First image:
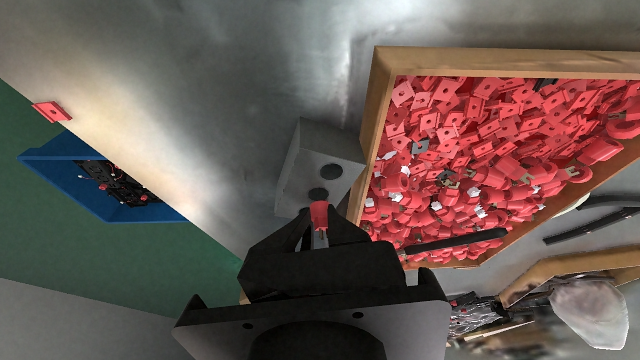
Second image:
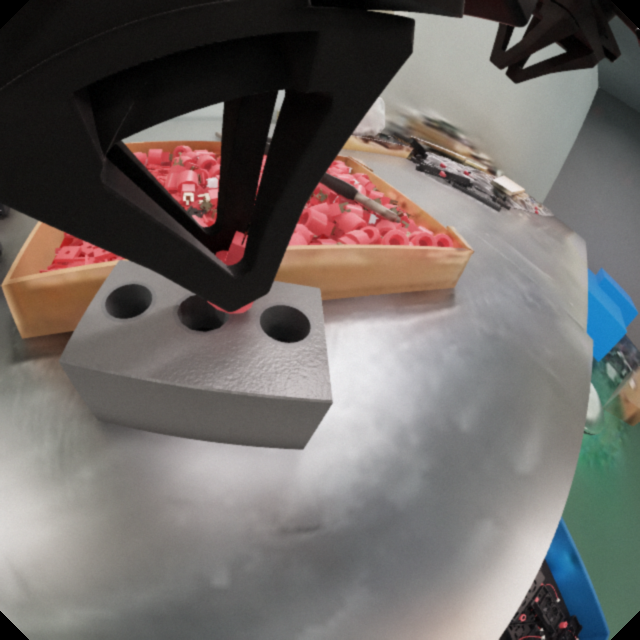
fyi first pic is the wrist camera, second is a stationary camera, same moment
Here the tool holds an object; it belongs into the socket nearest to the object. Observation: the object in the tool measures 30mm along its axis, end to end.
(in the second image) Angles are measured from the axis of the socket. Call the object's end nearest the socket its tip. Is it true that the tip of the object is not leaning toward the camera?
No

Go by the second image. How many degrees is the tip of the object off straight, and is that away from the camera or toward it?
6°, toward the camera

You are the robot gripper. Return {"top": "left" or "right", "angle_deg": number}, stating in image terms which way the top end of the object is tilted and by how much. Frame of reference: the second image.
{"top": "right", "angle_deg": 14}

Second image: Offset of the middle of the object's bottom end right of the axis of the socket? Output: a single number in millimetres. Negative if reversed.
7.7

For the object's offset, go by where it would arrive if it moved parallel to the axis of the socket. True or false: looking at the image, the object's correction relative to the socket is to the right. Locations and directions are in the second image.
False

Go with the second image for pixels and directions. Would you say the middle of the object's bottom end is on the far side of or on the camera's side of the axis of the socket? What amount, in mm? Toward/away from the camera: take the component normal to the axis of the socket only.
far side, 2.5 mm

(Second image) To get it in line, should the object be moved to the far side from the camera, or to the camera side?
To the camera side, 2.5 mm.

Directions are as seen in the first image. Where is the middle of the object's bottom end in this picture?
x=319, y=204

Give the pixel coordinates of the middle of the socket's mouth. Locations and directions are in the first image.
x=318, y=194

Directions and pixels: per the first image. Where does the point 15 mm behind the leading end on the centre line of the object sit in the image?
x=321, y=221

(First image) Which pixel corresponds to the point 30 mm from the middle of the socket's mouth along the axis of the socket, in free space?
x=320, y=225

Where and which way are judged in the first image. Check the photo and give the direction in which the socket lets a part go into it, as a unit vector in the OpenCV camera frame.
[-0.06, -0.73, 0.68]

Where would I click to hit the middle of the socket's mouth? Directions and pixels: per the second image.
x=203, y=311

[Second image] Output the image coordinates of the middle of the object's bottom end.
x=226, y=298

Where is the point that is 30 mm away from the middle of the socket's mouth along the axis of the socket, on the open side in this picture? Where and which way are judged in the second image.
x=205, y=232

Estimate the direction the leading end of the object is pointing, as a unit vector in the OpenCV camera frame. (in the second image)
[-0.46, 0.74, 0.49]

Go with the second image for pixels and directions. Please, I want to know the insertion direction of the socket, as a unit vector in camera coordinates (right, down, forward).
[-0.26, 0.69, 0.67]

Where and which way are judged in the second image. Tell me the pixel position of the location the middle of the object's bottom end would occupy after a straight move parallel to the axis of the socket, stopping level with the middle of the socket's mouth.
x=226, y=306

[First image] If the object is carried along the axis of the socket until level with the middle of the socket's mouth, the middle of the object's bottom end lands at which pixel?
x=319, y=200
